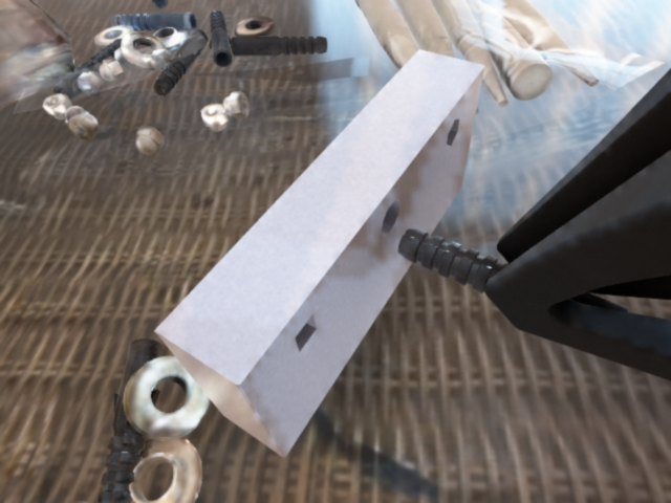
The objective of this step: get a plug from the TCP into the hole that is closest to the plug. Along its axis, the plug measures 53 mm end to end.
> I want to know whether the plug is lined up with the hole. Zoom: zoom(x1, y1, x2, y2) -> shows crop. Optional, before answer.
zoom(340, 130, 540, 330)
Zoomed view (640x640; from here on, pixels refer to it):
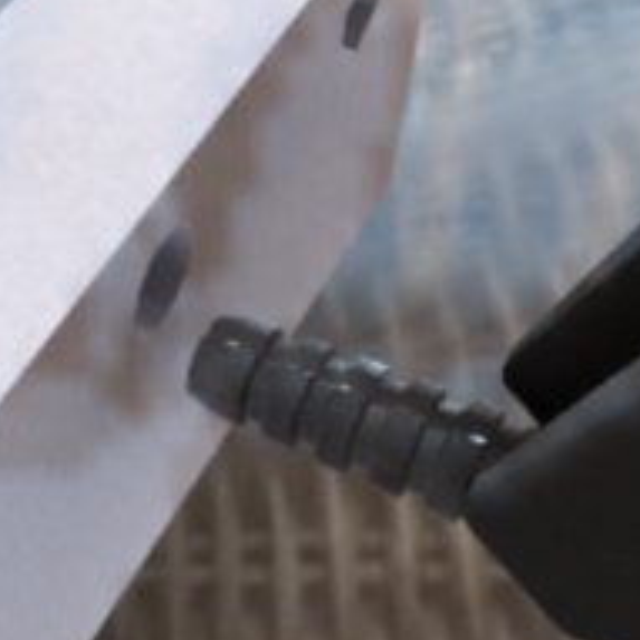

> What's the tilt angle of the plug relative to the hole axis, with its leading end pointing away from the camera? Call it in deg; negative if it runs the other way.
0

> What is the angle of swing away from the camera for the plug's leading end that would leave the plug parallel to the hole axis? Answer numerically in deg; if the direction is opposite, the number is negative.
0

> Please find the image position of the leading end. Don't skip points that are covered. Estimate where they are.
(202,354)

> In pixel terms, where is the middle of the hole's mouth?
(164,280)

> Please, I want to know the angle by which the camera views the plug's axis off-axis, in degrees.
74°

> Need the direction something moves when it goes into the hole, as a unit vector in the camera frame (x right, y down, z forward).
[-0.84, -0.39, 0.38]

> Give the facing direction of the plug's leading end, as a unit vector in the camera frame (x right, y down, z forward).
[-0.84, -0.38, 0.39]

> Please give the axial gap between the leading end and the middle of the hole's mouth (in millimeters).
6 mm

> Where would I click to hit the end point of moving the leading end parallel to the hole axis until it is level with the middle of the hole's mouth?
(143,329)
